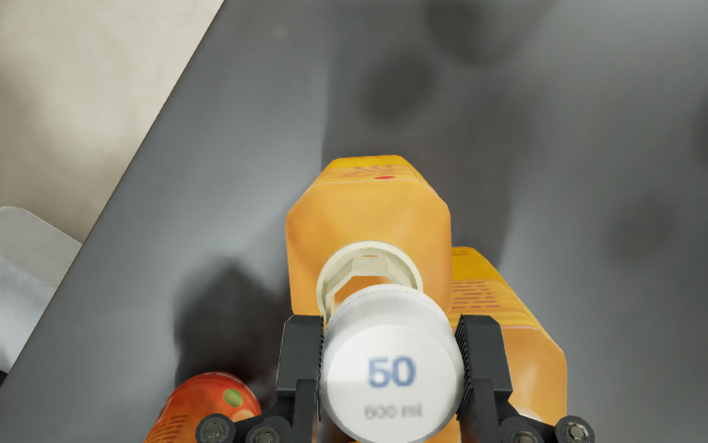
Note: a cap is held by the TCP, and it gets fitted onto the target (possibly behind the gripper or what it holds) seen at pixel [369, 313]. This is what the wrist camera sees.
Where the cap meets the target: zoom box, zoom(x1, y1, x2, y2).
zoom(290, 233, 500, 443)
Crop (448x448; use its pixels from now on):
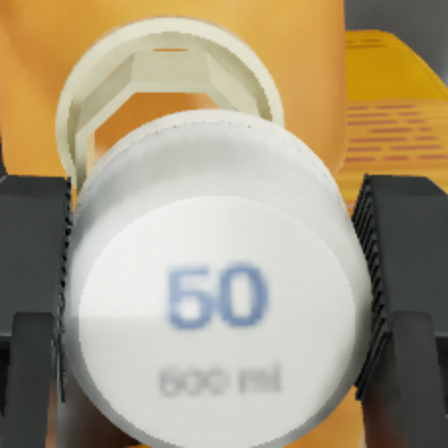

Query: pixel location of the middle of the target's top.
(170, 172)

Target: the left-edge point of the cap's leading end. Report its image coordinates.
(70, 246)

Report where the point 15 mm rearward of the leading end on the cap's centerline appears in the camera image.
(214, 300)

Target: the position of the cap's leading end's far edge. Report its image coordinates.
(214, 368)

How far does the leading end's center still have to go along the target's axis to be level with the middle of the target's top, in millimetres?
19.2 mm

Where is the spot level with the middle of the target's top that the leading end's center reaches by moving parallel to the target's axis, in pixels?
(204, 184)

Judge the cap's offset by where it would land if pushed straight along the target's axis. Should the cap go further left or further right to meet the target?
left

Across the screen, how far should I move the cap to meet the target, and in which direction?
4.5 mm to the left

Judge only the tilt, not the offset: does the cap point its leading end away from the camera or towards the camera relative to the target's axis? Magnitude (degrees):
1° towards

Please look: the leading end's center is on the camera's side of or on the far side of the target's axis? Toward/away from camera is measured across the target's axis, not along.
far side

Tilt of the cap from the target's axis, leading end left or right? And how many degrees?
0°
